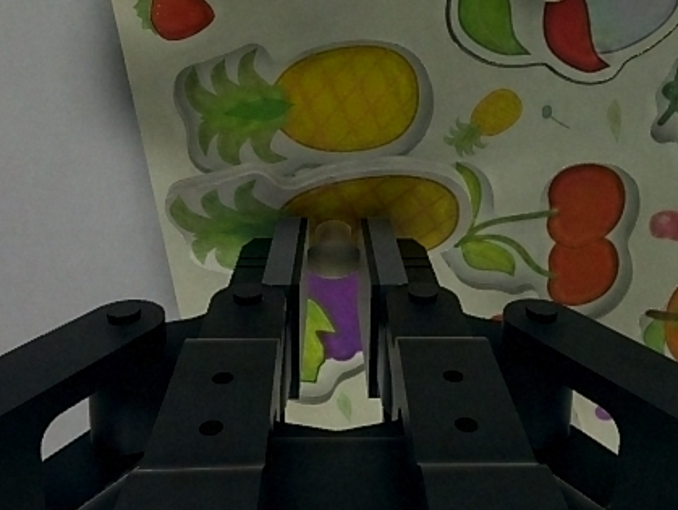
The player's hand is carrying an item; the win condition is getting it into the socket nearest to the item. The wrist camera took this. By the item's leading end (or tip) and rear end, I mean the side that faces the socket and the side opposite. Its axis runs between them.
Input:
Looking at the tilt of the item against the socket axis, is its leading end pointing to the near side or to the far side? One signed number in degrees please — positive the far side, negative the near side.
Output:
-23.1
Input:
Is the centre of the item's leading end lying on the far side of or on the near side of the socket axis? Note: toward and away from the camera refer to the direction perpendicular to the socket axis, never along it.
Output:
Far side
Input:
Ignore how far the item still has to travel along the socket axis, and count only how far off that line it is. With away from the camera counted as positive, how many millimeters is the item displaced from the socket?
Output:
9.8 mm
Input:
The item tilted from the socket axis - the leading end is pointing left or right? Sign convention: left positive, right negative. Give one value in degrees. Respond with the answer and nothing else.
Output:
-1.1
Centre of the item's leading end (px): (323, 210)
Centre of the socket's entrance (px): (307, 113)
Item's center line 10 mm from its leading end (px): (322, 247)
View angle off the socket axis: 21.8°
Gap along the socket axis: 3.59 cm
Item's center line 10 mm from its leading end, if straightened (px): (323, 234)
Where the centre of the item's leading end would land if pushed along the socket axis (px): (321, 145)
